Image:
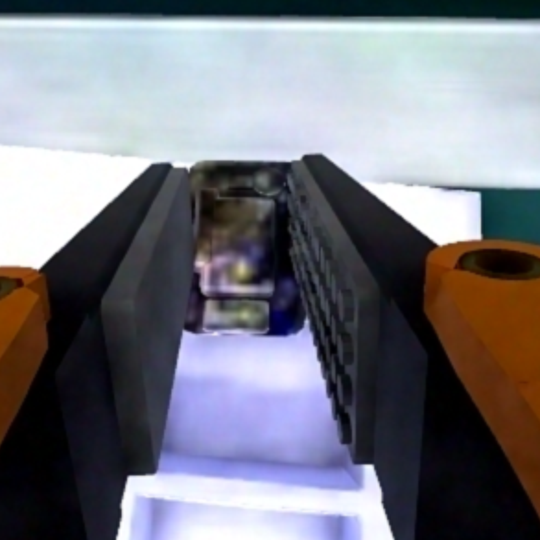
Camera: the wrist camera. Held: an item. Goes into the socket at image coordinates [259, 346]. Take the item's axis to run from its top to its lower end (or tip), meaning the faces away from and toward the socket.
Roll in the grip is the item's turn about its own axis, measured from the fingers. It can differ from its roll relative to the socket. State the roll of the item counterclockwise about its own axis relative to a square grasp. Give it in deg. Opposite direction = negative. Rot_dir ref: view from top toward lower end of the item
-5
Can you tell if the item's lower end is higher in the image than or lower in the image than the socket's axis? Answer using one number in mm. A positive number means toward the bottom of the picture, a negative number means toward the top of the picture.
-21.6
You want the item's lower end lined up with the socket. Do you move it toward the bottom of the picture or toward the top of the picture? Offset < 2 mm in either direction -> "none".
down
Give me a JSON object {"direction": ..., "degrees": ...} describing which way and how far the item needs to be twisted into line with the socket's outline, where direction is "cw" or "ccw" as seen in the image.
{"direction": "cw", "degrees": 3}
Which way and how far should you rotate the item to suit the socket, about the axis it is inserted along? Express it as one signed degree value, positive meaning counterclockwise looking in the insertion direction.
-3°
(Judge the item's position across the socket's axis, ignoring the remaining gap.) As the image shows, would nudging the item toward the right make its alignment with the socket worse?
No
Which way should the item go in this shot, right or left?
It should go right.
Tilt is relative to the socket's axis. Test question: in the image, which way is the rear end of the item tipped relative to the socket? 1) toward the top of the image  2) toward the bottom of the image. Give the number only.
1
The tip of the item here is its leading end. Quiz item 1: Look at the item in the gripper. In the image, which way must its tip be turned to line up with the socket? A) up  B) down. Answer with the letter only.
A
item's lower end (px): (243, 245)
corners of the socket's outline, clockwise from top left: (164, 215), (373, 231), (363, 491), (137, 470)
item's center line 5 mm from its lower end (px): (243, 236)
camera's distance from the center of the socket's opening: 12.2 cm
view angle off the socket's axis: 2 degrees
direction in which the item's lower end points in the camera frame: [0.03, 0.33, 0.94]
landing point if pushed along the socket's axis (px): (244, 250)
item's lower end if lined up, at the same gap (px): (259, 346)
